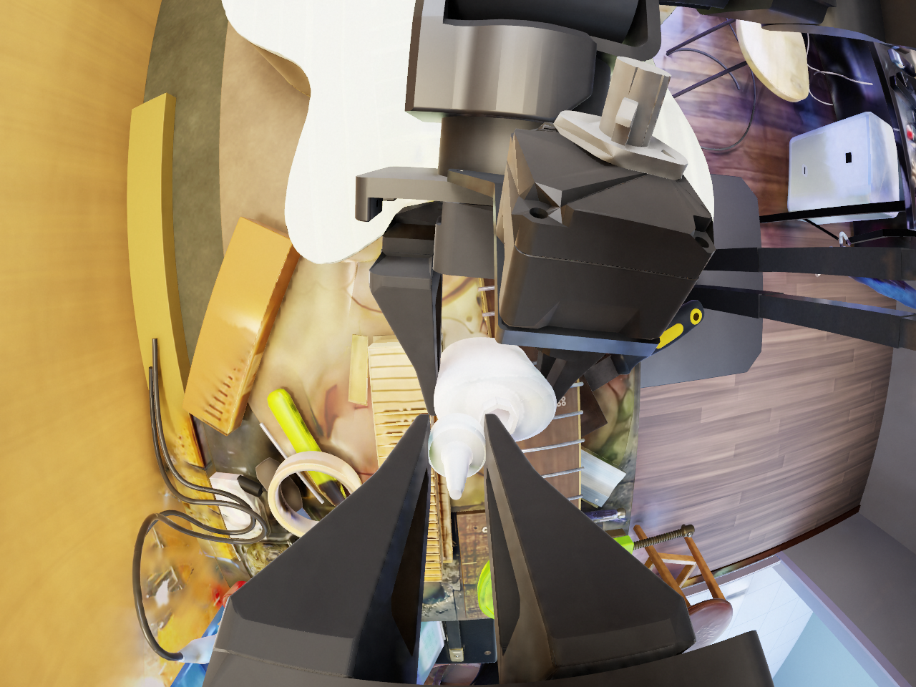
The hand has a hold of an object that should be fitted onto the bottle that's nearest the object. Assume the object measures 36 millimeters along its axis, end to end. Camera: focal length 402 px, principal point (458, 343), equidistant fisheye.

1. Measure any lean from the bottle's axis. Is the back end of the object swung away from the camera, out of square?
No
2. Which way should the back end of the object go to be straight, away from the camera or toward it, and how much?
Away from the camera, 5 degrees.
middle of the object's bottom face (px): (457, 440)
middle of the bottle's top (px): (499, 422)
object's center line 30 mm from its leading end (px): (456, 483)
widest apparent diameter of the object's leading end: 57 px
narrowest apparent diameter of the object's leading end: 53 px
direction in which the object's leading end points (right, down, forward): [0.01, -0.09, 1.00]
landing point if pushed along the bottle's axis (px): (457, 424)
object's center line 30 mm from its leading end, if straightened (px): (456, 493)
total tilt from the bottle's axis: 5°
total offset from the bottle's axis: 1.3 cm
